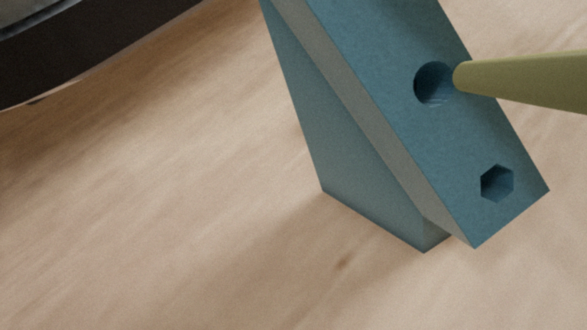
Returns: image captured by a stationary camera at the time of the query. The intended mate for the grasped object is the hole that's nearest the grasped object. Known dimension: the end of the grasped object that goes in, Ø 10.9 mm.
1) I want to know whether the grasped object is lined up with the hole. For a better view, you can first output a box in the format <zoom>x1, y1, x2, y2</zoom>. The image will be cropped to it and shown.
<zoom>320, 0, 580, 260</zoom>
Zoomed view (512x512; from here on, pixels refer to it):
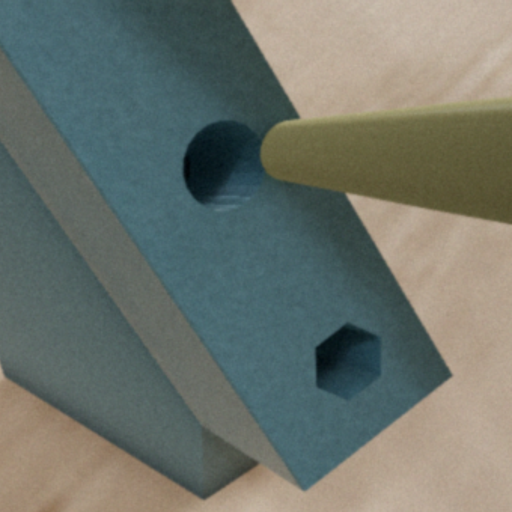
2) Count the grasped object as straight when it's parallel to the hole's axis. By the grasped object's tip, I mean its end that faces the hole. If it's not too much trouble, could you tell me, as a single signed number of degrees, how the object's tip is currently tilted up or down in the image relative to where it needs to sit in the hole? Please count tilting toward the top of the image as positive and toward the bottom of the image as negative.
+4°
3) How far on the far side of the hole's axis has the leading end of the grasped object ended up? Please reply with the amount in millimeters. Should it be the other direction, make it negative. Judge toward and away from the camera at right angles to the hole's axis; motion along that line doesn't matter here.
+9.6
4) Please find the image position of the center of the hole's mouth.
(224, 165)
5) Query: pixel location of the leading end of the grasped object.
(287, 150)
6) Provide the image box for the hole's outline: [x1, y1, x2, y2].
[183, 120, 265, 210]
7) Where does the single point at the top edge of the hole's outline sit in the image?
(224, 119)
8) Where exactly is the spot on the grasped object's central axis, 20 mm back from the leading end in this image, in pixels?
(383, 154)
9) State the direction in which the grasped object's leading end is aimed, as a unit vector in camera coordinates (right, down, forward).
[-0.16, -0.25, 0.96]
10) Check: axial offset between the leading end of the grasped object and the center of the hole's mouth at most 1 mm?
yes
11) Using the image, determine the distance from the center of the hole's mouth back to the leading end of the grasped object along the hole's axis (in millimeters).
0.4
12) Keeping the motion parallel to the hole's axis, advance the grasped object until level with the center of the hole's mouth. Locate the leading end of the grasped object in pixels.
(285, 150)
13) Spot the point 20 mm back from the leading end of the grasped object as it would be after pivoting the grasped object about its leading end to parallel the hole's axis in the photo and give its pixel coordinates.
(382, 142)
